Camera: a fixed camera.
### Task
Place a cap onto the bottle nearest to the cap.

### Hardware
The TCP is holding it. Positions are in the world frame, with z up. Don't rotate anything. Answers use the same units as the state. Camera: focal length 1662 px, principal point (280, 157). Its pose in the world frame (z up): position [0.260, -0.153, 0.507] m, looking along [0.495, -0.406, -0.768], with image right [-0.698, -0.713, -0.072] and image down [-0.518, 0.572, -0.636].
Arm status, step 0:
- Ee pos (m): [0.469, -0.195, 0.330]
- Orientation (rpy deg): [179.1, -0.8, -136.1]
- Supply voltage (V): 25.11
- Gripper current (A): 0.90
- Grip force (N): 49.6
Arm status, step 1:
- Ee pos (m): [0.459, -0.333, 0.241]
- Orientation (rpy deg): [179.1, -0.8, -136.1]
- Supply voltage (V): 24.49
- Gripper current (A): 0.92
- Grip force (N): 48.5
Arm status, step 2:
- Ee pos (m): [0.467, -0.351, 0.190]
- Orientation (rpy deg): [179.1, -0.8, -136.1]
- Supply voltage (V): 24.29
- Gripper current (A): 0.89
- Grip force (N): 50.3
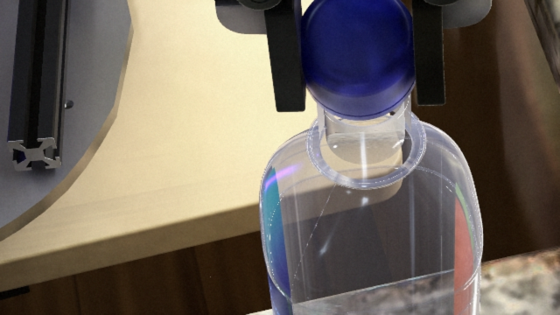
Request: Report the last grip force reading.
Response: 50.3 N

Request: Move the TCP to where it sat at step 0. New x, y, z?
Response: [0.469, -0.195, 0.330]
